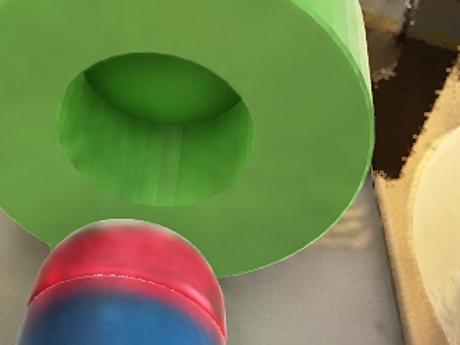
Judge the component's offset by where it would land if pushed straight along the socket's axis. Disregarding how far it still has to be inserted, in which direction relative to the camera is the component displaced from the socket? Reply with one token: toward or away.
toward
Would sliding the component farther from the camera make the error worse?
No
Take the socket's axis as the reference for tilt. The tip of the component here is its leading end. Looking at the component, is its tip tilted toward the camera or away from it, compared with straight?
toward
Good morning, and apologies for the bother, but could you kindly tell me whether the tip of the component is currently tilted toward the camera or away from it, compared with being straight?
Toward
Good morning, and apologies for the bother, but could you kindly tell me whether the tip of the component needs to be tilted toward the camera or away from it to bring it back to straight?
Away
